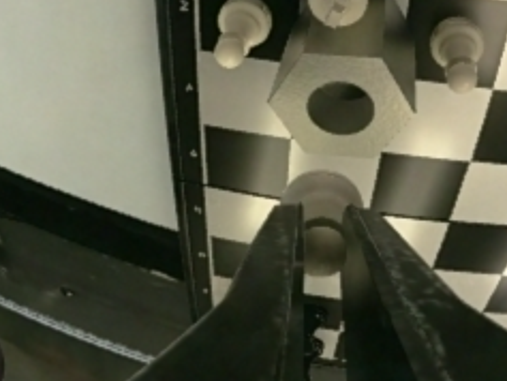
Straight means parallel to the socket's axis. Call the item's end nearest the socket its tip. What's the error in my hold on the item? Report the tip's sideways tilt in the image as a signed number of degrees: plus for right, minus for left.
-4°
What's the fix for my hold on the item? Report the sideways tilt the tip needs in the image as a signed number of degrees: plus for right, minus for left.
4°
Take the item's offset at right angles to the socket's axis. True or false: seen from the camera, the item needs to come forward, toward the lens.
False
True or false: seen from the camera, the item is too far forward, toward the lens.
True
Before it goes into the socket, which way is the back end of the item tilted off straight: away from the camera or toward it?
The back end is tilted 28° toward the camera.
